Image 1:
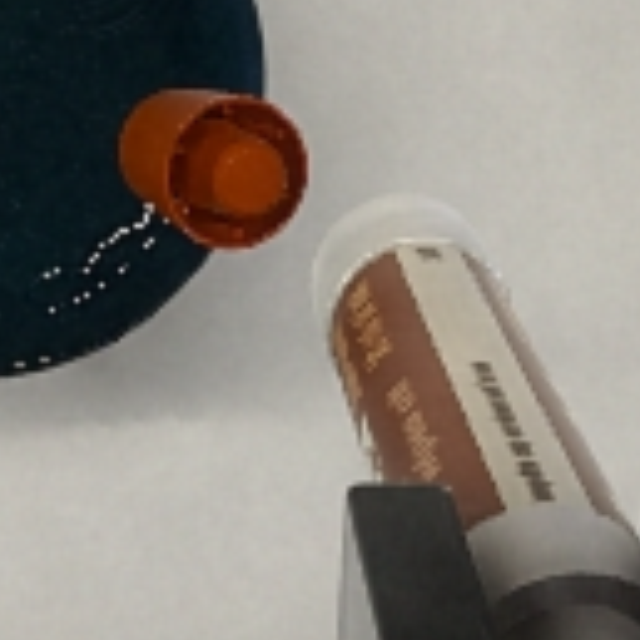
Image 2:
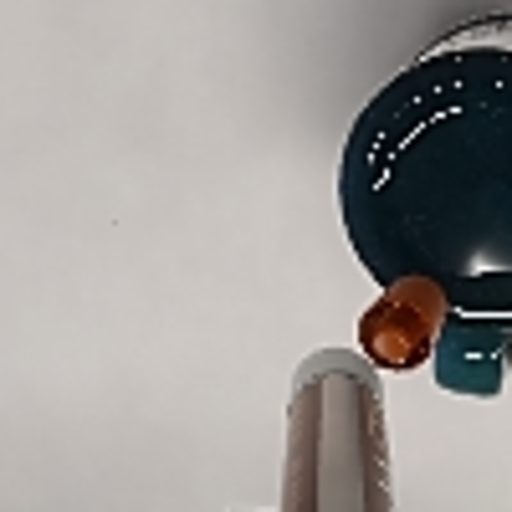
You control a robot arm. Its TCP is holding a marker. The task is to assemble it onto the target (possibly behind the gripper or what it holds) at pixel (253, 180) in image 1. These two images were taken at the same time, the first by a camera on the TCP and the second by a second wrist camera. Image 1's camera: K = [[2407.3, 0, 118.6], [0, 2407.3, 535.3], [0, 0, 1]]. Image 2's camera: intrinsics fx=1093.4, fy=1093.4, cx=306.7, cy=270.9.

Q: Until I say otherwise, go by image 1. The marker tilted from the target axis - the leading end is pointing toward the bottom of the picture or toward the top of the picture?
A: up

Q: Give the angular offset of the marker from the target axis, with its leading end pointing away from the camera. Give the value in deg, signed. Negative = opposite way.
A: 13

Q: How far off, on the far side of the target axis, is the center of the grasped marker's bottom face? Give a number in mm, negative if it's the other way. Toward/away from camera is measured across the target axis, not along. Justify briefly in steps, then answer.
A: Image 1: leading end at (398, 279), target at (253, 180)
Image 2: leading end at (336, 390), target at (389, 344)
Let g be the gap along the axis, d the offset away from image 1's camera, and s the offset downward in image 1
s ≈ 3.9 mm
In image 1 it looks 17.3 mm out along the axis: 0.38 g + 0.93 d - 0.02 s = 17.3
In image 2 it looks 13.1 mm out along the axis: 0.44 g + 0.06 d - 0.9 s = 13.1
Solving: g = 37.3 mm, d = 3.5 mm
Answer: 3.5

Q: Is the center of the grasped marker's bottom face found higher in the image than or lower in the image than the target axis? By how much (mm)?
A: lower, 3.9 mm
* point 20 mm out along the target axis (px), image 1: (319, 205)
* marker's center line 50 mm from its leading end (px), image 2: (337, 501)
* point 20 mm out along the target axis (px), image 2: (366, 380)
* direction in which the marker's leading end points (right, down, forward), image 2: [0.02, -0.22, 0.97]
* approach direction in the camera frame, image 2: [0.31, -0.31, 0.90]
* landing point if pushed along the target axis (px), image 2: (383, 323)
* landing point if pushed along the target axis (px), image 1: (266, 222)

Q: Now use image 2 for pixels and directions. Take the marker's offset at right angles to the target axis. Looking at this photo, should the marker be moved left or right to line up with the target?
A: It should be moved right.
